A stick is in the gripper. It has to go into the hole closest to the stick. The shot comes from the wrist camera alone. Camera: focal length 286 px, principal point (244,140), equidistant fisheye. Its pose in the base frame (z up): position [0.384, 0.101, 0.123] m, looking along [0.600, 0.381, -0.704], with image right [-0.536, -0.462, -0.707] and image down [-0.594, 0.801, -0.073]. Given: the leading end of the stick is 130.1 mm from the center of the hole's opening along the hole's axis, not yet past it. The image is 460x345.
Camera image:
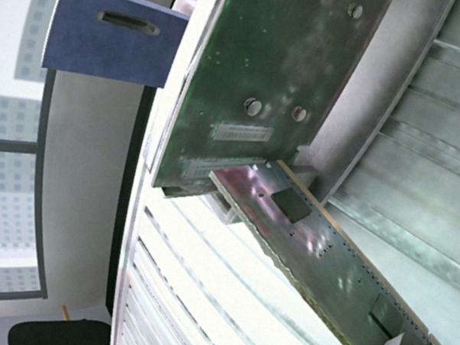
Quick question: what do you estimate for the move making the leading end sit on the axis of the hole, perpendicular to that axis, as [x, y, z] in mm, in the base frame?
[0.0, -0.8, 2.2]
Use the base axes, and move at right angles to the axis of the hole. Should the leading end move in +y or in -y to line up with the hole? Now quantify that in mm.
-y, 0.8 mm
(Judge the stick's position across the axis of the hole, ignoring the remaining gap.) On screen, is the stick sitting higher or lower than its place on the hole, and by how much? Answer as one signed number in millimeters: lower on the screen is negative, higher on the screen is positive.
-1.9 mm
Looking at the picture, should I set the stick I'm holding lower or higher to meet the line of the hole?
higher
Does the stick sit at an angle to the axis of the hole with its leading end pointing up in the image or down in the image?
up
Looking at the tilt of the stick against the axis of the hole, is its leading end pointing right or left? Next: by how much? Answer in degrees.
left, 4°
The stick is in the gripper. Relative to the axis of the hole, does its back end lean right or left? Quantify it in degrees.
right, 4°
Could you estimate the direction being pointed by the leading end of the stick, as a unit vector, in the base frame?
[0.98, -0.11, 0.16]
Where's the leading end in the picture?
(250,165)
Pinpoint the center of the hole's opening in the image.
(129,22)
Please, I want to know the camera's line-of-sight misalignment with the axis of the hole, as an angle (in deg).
20°
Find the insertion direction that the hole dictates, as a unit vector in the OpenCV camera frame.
[-0.54, -0.59, 0.60]
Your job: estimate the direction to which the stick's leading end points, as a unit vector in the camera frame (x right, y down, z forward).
[-0.58, -0.69, 0.44]
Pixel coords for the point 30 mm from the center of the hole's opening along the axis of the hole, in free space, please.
(141,37)
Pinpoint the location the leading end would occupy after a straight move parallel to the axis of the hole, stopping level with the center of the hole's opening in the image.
(132,24)
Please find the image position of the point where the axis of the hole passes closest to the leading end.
(246,163)
